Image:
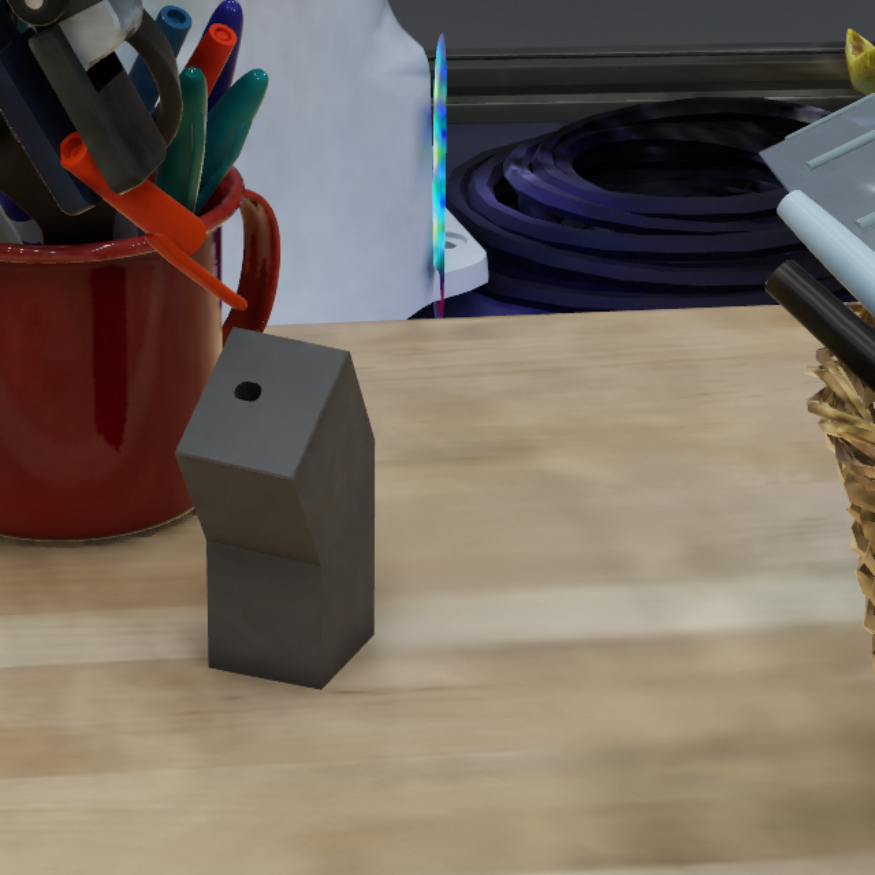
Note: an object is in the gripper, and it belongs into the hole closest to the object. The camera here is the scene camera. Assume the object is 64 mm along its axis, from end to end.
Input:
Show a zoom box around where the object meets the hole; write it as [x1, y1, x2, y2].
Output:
[90, 160, 340, 410]
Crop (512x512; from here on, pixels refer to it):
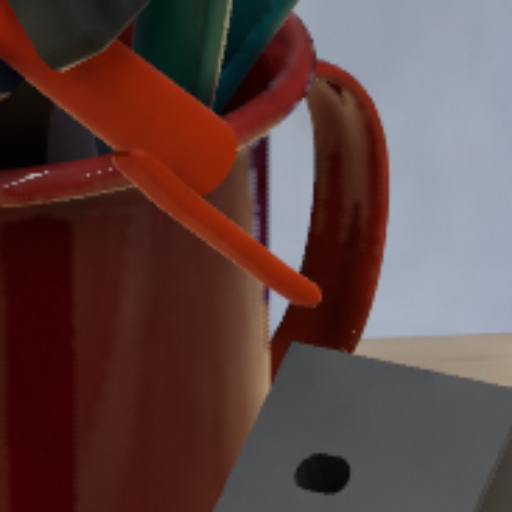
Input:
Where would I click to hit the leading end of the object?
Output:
(313, 300)
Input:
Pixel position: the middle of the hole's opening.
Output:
(323, 473)
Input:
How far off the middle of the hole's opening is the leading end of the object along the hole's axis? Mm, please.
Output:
22.0 mm
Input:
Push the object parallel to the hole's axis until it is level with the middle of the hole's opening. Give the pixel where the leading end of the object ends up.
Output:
(351, 419)
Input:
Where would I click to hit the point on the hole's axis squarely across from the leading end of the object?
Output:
(284, 355)
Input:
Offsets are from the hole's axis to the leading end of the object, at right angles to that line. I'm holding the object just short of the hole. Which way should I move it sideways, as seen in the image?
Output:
Left.
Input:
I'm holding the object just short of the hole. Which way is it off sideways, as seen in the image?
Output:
Right.
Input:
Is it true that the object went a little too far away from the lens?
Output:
Yes
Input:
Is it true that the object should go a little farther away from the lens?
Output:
No
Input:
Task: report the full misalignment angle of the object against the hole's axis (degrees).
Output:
25°
